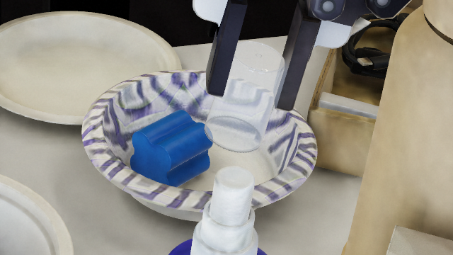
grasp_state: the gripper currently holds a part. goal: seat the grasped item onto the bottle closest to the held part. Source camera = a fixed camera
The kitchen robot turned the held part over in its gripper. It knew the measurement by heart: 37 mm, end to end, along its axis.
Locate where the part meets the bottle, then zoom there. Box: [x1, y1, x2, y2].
[90, 30, 300, 240]
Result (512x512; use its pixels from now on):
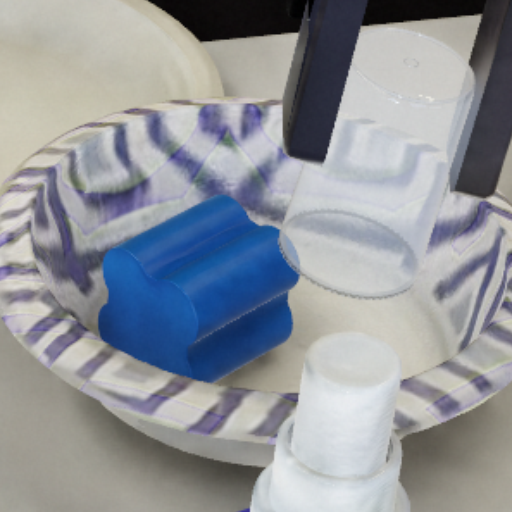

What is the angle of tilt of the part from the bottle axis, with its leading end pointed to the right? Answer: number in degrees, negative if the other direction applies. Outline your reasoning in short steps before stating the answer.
Leading end at (348, 254)
30 mm back along its center line: (399, 99)
If it were straight, that would be at (370, 94)
The difference has a component of 29.4 px to the right
At about 6.56 px/mm, that's 29.4 / 6.56 = 4.5 mm
Its top leans asin(4.5 / 30) = 9° that way, so its leading end points to the left
Final answer: -9

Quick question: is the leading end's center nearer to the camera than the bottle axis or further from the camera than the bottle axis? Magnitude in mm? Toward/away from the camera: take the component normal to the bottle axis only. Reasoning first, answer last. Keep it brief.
Leading end at (348, 254), bottle at (354, 358)
Gap along the axis ≈ 23.3 mm
Pushed straight on, it lands at (333, 369)
Its miss has a component of 13.6 px nearer to the camera
Scale that way ≈ 3.73 px/mm
Offset = 13.6 / 3.73 = 3.6 mm
Final answer: nearer, 3.6 mm

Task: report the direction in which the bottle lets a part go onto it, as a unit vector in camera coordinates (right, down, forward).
[-0.10, 0.81, 0.58]

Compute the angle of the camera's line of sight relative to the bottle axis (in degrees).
53°

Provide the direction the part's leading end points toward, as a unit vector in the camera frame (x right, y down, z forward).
[-0.25, 0.79, 0.56]

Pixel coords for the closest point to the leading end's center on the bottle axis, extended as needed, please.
(370, 243)
